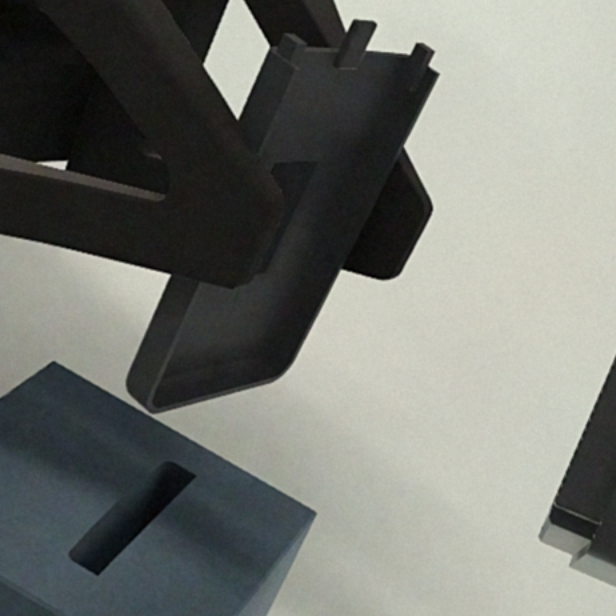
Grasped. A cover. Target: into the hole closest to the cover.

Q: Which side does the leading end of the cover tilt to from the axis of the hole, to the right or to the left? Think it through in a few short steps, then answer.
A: Leading end at (203, 386)
50 mm back along its center line: (334, 108)
If it were straight, that would be at (319, 105)
The difference has a component of 15.7 px to the right
At about 7.08 px/mm, that's 15.7 / 7.08 = 2.2 mm
Its rear end leans asin(2.2 / 50) = 3° that way, so its leading end points to the left
=> left

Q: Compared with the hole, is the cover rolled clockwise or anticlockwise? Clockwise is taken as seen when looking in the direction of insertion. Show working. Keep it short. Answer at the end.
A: Across its leading end, its midline runs from (190, 375) to (216, 397)
Matched to the hole, that would run from (186, 376) to (219, 396)
So it's rolled about 17° clockwise
=> clockwise

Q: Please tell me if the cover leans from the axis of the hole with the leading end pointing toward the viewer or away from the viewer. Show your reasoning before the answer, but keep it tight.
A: If it were straight, the cover would be seen about 59° from end-on
It's seen about 62° from end-on
Its rear end leans 62 - 59 = 3° away from the viewer, so its leading end points toward the viewer
=> toward

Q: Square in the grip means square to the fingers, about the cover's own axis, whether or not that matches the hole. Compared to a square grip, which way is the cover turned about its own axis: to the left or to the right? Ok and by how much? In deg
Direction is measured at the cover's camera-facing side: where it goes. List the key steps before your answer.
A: Across its leading end, its midline runs from (190, 375) to (216, 397)
Square in the fingers, that would run from (190, 374) to (216, 398)
So it's rolled about 1° to the right
=> right, 1 deg

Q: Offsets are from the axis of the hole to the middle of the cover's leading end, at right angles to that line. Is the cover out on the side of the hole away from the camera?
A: No

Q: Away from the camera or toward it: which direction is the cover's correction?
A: Away from the camera.

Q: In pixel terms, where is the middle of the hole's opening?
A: (133, 512)

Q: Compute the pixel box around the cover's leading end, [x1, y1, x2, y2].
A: [124, 362, 278, 414]

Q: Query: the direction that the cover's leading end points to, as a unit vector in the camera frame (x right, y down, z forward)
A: [-0.42, 0.75, 0.50]

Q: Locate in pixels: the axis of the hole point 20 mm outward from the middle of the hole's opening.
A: (170, 421)

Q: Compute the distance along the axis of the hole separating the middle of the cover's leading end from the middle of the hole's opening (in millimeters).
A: 29.2 mm

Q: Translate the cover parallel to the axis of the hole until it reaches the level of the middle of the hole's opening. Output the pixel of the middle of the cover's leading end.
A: (147, 521)

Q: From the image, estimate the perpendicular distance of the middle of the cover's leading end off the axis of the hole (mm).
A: 2.9 mm
